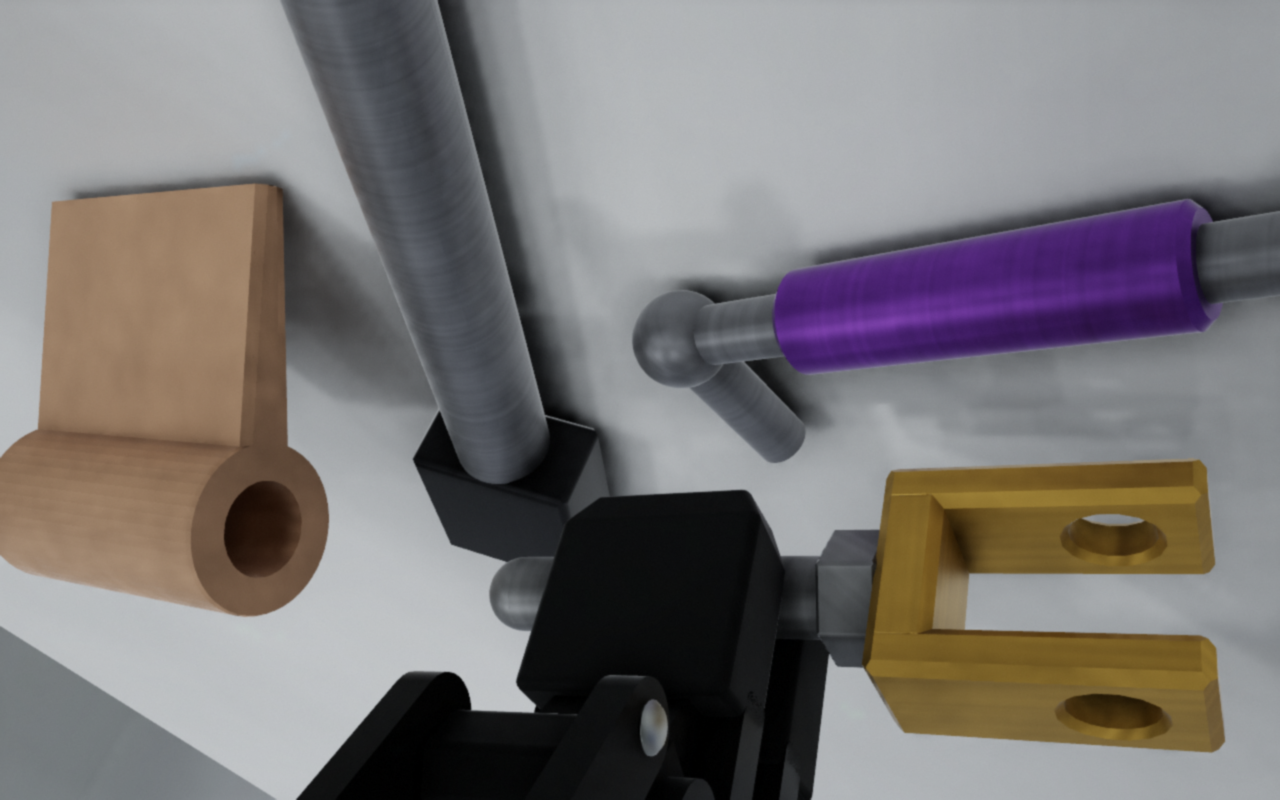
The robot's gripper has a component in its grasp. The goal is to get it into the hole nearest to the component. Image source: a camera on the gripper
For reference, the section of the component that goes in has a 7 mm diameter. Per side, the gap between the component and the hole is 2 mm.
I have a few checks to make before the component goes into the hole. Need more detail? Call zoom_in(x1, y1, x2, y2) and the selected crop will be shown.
zoom_in(110, 210, 700, 800)
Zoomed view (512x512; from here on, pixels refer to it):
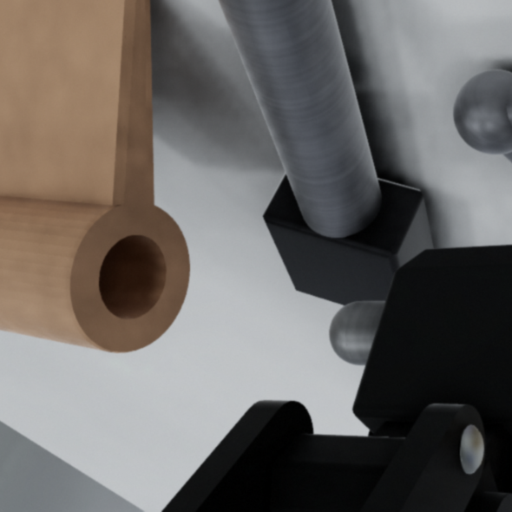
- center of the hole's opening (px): (133, 276)
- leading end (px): (334, 332)
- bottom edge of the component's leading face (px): (332, 358)
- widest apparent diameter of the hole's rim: 85 px
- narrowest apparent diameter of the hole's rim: 66 px
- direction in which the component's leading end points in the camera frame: [-0.89, 0.06, 0.45]
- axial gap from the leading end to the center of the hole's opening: 3.39 cm
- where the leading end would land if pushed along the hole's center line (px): (128, 300)
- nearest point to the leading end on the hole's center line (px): (339, 305)
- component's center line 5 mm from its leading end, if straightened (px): (370, 338)
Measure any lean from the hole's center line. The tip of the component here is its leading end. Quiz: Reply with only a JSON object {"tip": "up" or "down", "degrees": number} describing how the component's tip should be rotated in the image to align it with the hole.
{"tip": "up", "degrees": 7}
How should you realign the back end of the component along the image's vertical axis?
Tilt it down
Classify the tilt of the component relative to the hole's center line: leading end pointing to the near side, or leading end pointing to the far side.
near side
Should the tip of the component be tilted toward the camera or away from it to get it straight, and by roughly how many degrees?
Away from the camera, 4°
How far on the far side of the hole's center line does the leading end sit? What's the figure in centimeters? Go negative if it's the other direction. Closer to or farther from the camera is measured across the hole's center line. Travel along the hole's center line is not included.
-0.01
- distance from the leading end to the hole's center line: 0.30 cm
